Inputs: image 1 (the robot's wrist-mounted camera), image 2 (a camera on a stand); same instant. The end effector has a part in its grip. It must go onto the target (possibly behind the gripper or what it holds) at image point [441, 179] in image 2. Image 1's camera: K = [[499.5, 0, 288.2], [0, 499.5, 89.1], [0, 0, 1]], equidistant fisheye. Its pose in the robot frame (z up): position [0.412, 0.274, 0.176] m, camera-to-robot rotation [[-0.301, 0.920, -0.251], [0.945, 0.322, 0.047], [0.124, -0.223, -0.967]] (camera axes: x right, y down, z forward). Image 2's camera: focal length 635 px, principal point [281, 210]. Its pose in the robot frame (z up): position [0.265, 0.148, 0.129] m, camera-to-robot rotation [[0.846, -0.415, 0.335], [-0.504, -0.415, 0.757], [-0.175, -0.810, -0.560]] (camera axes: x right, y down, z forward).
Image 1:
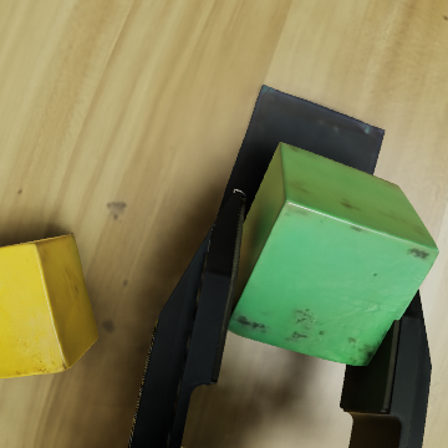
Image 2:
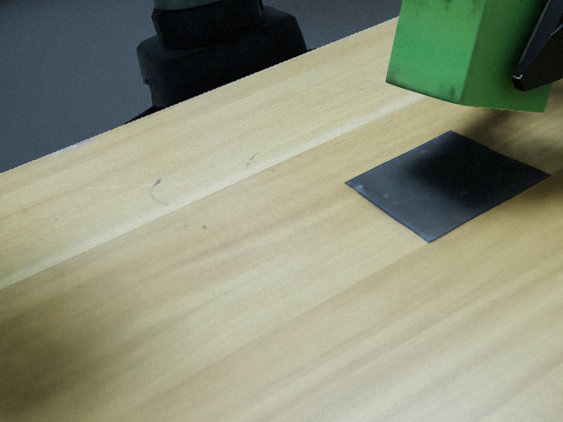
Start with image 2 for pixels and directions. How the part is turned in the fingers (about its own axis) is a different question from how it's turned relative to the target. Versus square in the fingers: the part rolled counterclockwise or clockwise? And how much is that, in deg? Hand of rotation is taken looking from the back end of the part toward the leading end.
clockwise, 3°
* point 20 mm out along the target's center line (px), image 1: [312, 173]
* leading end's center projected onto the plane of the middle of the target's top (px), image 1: [302, 217]
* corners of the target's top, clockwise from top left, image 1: [260, 83], [387, 126], [345, 269], [212, 228]
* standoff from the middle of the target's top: 25.5 mm
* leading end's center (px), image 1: [314, 219]
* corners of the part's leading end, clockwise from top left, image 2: [383, 82], [464, 92], [544, 114], [458, 106]
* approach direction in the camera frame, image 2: [0.18, 0.81, 0.56]
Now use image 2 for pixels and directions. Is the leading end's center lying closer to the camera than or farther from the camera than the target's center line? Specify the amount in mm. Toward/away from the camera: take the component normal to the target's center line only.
farther, 12.3 mm
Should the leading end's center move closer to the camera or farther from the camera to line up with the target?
closer
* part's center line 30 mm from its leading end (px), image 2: [484, 9]
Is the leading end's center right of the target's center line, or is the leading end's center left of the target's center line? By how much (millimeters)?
right, 7.6 mm
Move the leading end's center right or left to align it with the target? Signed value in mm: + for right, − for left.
-7.6
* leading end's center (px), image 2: [461, 98]
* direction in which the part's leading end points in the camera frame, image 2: [-0.16, 0.94, 0.31]
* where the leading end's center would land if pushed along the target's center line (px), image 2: [462, 160]
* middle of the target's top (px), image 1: [303, 176]
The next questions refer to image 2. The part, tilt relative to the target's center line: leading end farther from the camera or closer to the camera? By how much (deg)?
closer, 21°
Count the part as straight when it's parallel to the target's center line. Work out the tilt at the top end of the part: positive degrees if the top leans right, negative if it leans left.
+15°
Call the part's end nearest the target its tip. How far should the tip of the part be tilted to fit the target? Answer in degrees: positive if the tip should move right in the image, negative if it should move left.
+15°
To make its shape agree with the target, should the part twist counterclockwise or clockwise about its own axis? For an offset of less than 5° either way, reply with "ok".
ok
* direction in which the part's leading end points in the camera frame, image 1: [-0.05, -0.22, 0.97]
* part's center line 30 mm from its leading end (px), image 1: [326, 274]
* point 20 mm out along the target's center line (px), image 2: [439, 130]
